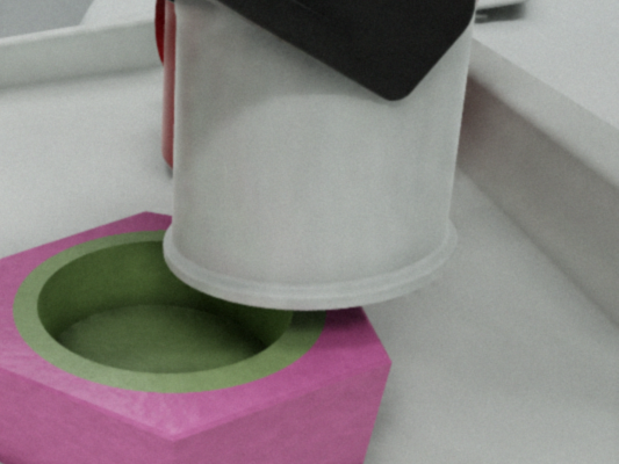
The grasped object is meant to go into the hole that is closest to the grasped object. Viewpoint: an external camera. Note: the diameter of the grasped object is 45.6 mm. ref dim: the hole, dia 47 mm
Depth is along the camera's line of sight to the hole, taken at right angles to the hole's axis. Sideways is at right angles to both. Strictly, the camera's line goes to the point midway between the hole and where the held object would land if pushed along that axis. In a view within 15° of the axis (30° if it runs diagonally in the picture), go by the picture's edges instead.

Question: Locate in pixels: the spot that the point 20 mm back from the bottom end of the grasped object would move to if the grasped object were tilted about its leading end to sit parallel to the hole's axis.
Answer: (311, 143)
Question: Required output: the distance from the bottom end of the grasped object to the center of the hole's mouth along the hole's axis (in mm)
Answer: 8
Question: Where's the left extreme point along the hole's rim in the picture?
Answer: (40, 291)
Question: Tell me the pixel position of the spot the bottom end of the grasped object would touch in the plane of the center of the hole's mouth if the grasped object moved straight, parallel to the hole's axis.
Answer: (289, 281)
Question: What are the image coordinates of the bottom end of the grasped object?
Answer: (295, 245)
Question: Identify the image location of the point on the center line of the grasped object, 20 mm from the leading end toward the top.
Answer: (302, 143)
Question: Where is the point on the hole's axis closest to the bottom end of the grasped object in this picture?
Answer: (157, 264)
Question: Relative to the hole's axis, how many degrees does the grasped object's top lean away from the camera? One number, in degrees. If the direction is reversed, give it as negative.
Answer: 1
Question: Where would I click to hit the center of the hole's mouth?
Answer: (156, 298)
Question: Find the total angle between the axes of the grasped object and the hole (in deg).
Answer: 4
